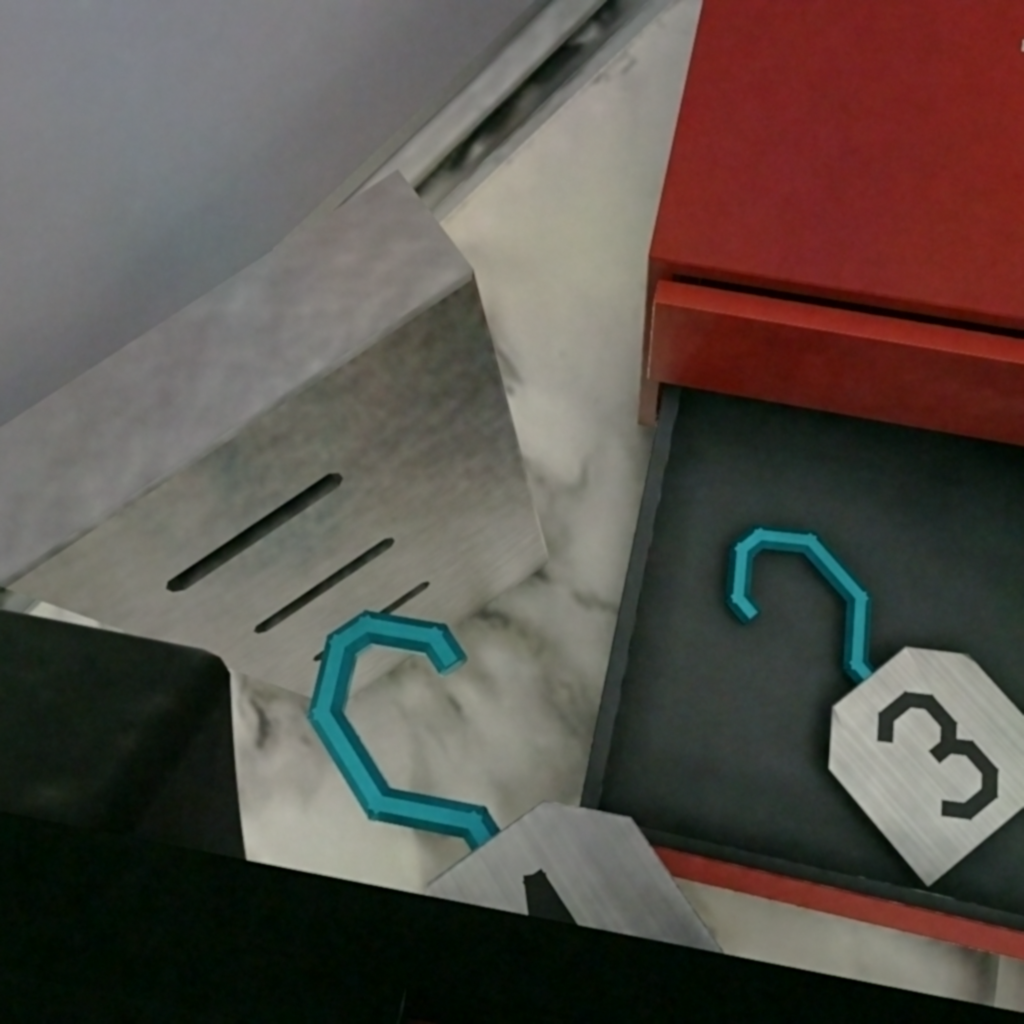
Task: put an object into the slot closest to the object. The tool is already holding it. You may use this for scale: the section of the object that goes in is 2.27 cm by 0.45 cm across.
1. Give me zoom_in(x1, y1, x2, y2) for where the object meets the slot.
zoom_in(150, 414, 760, 1024)
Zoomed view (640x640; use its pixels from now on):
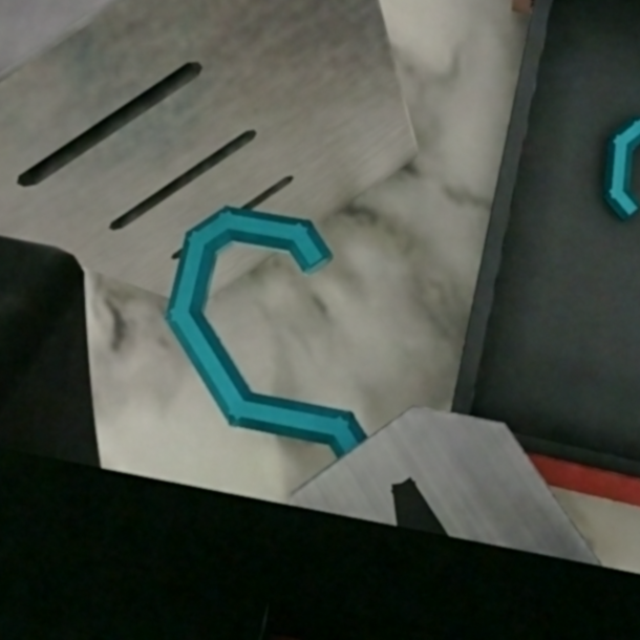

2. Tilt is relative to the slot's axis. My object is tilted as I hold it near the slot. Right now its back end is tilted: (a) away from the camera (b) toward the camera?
b

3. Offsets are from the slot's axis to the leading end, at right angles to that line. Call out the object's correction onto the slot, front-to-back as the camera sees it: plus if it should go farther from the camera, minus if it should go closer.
+2 mm

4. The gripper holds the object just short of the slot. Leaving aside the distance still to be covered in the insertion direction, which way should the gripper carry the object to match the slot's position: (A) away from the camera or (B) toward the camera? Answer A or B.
A

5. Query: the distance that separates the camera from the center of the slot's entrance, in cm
16.1 cm

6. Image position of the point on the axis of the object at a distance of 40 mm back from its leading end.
(375, 482)

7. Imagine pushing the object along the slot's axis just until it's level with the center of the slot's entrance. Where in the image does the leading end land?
(180, 178)

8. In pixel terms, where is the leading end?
(206, 219)

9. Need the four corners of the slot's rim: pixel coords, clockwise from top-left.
(104, 226), (251, 126), (259, 135), (116, 232)

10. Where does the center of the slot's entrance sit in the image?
(183, 180)

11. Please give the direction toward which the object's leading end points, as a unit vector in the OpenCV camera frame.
[-0.56, -0.77, 0.30]

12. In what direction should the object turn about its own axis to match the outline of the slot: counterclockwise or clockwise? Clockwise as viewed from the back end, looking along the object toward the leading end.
counterclockwise
